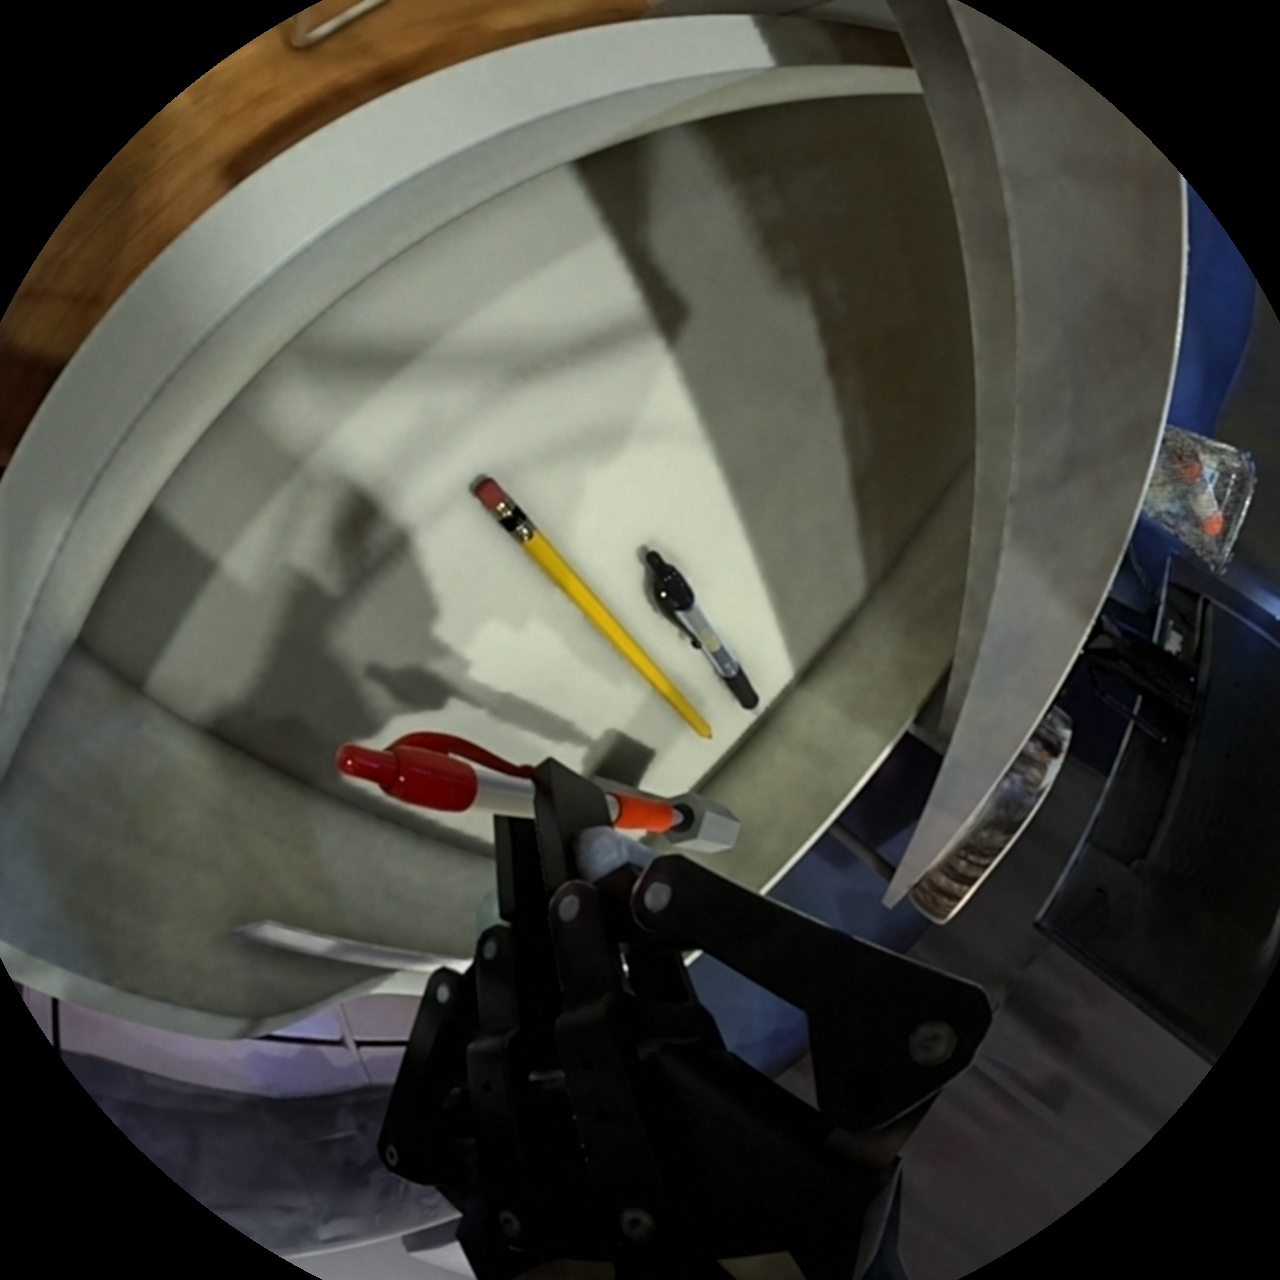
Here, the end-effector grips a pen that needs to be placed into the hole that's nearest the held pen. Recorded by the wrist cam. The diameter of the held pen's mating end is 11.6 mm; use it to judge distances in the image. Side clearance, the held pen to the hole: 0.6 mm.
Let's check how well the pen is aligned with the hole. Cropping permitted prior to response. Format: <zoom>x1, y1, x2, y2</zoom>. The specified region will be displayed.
<zoom>600, 760, 710, 870</zoom>
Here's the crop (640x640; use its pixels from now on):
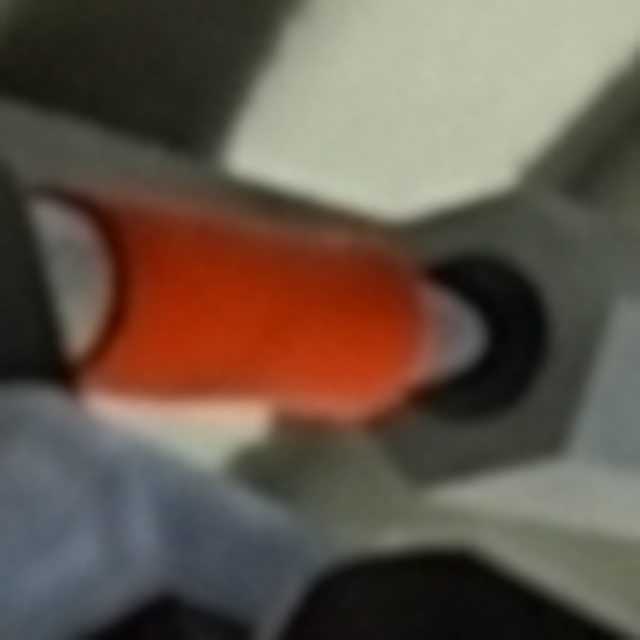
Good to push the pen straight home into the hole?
No. Swing the pen's back end 5 degrees up in the image and 5 degrees away from the camera, pivoting on its leading end. Then push it straight in.
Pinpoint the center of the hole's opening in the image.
(468, 338)
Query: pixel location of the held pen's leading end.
(455, 336)
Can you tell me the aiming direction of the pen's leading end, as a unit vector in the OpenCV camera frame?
[0.46, 0.36, 0.81]
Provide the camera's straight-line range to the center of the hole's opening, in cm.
20.4 cm
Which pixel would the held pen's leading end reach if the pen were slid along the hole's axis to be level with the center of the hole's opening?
(464, 339)
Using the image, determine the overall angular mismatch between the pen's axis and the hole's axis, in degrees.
7 degrees
